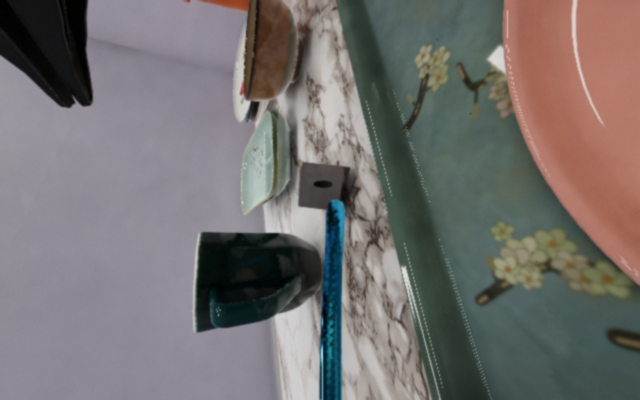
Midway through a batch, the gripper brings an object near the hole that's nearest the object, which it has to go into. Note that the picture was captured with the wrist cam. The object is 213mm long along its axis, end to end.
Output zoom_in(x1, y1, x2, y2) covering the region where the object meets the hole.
zoom_in(290, 150, 390, 250)
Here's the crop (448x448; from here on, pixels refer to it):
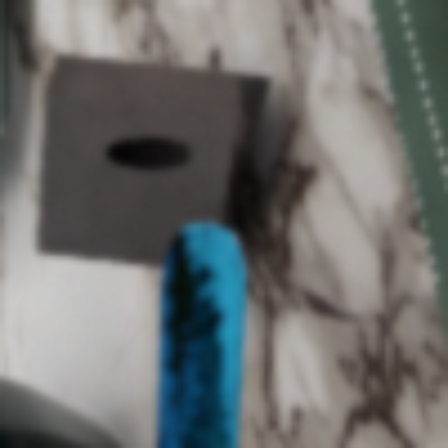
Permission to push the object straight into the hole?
Not yet. Swing the object's rear end 9° towards the camera, pivoting on its leading end. Shift the object 9.7 mm left and 1.2 mm away from the camera. Then slide it straight in.
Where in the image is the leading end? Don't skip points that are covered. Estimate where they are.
(205, 225)
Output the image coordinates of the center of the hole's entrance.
(149, 153)
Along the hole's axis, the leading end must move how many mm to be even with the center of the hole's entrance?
24.1 mm
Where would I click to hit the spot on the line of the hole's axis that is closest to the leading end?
(140, 228)
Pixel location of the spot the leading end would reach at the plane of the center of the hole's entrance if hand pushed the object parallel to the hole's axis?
(206, 151)
